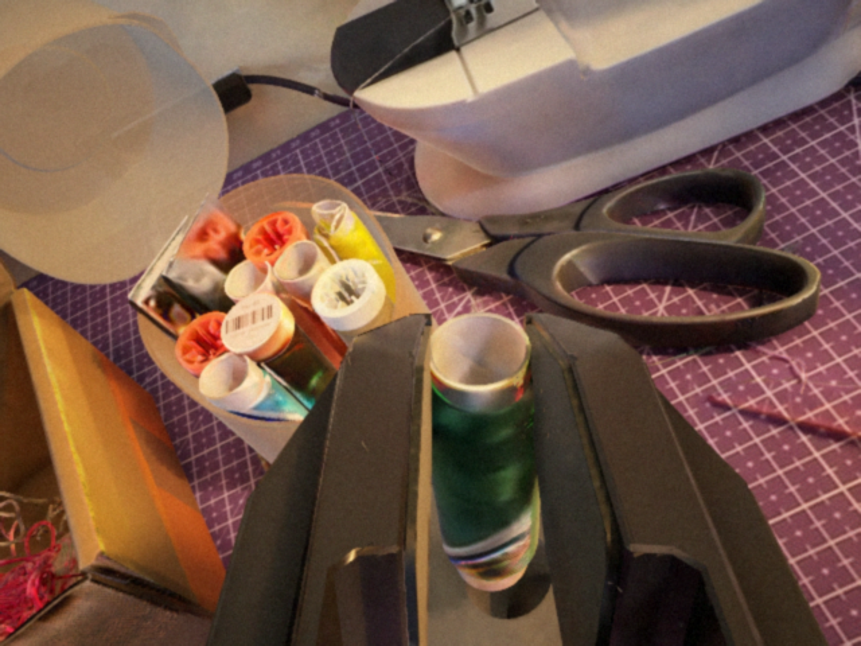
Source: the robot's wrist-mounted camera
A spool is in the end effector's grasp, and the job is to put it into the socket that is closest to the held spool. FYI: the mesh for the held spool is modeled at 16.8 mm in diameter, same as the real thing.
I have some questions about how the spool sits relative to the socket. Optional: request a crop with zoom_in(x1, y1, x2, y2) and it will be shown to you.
zoom_in(220, 246, 620, 646)
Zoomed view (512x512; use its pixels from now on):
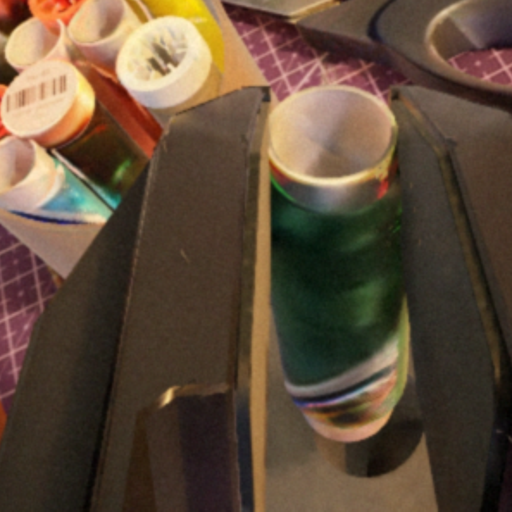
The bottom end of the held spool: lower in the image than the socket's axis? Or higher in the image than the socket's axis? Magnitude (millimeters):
lower, 2.1 mm
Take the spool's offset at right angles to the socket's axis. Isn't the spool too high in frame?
No
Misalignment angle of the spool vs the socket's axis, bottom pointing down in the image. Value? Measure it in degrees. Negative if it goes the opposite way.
8
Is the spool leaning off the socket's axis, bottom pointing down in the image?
yes
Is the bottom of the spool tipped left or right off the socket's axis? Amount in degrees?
left, 15 deg
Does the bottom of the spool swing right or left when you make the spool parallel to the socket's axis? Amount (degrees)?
right, 15 deg
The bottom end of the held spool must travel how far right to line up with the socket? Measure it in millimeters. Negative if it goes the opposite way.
-1.2
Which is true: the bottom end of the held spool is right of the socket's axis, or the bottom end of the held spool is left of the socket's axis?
right
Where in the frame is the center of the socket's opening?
(367, 416)
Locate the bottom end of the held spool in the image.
(346, 396)
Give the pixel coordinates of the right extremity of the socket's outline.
(425, 409)
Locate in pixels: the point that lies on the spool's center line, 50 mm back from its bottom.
(332, 170)
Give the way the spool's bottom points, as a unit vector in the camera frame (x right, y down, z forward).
[0.09, 0.69, 0.72]
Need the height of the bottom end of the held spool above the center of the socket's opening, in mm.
15.9 mm
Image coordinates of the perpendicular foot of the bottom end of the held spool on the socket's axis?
(338, 383)
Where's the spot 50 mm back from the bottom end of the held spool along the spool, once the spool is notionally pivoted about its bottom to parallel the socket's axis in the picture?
(208, 243)
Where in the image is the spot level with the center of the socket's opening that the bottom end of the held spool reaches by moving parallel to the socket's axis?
(375, 428)
